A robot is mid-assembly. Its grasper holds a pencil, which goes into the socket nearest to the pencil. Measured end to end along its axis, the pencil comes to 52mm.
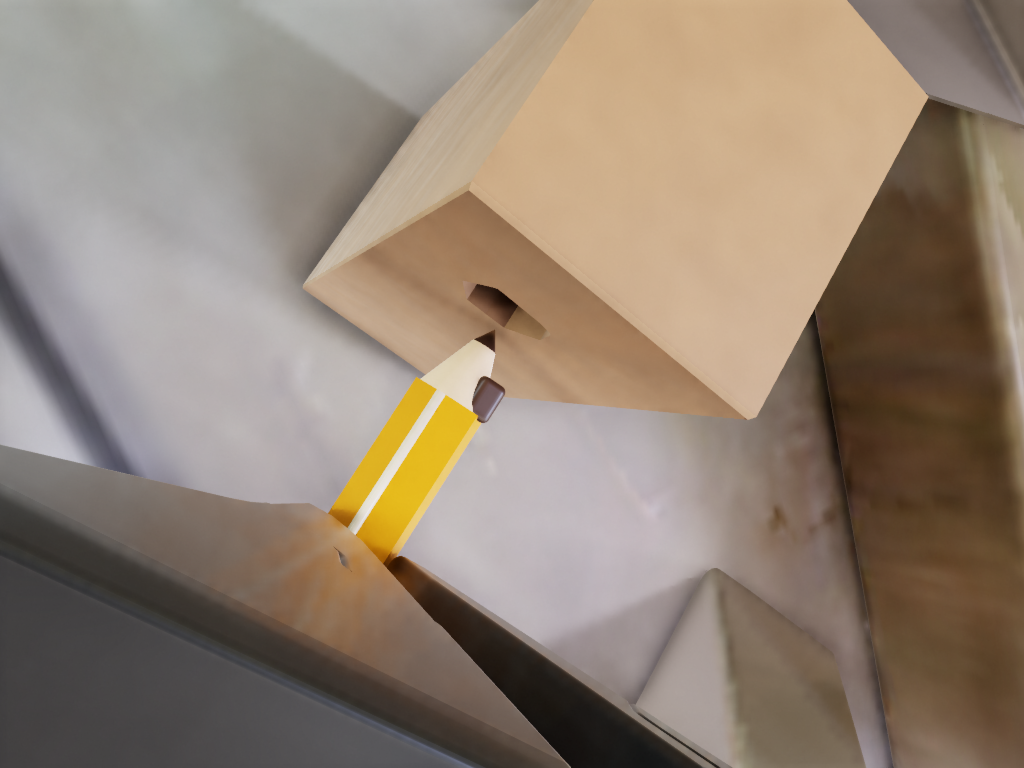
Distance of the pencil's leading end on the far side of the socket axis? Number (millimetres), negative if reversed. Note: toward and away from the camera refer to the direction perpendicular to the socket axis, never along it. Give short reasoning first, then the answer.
Leading end at (495, 329), socket at (503, 311)
Gap along the axis ≈ 0.0 mm
Pushed straight in, it lands at (495, 329)
Its miss has a component of 19.8 px farther from the camera
Scale that way ≈ 2.28 px/mm
Offset = 19.8 / 2.28 = 8.7 mm
=> 8.7
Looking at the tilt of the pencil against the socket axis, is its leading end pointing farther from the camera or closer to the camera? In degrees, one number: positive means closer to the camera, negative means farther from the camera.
7
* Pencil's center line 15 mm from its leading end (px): (427, 434)
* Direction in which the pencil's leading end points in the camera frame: [0.53, -0.84, 0.09]
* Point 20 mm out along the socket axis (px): (405, 466)
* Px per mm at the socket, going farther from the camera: 2.5
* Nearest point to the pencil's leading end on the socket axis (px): (503, 311)
